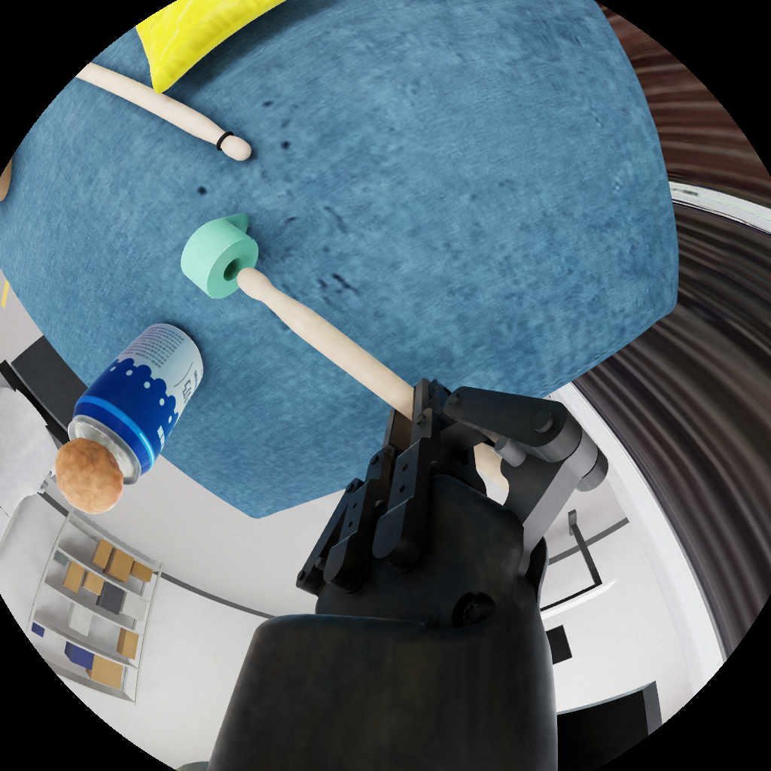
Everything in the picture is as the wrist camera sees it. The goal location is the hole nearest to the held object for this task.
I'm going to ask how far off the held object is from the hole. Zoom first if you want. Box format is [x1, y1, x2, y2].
[210, 210, 330, 330]
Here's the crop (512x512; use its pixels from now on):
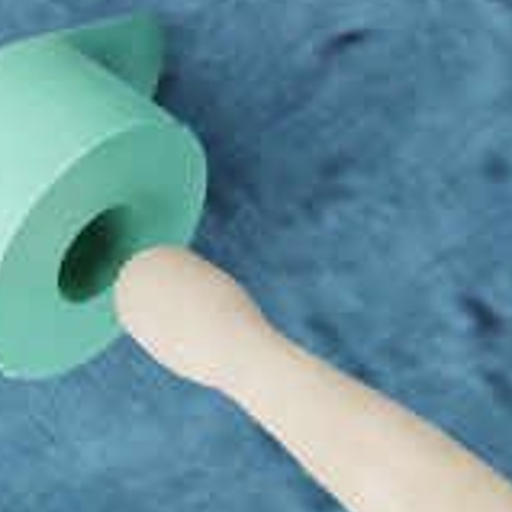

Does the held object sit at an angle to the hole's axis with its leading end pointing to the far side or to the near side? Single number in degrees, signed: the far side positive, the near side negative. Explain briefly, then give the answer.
If it were straight, the held object would be seen about 59° from end-on
It's seen about 67° from end-on
Its back end leans 67 - 59 = 8° to the far side, so its leading end points to the near side
Final answer: -8
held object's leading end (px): (128, 268)
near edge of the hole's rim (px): (76, 235)
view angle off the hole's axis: 57°
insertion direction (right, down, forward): [-0.79, -0.61, -0.06]
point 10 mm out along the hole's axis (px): (154, 295)
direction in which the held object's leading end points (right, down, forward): [-0.78, -0.60, -0.20]
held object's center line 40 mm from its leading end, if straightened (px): (364, 450)
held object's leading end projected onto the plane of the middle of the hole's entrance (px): (109, 253)
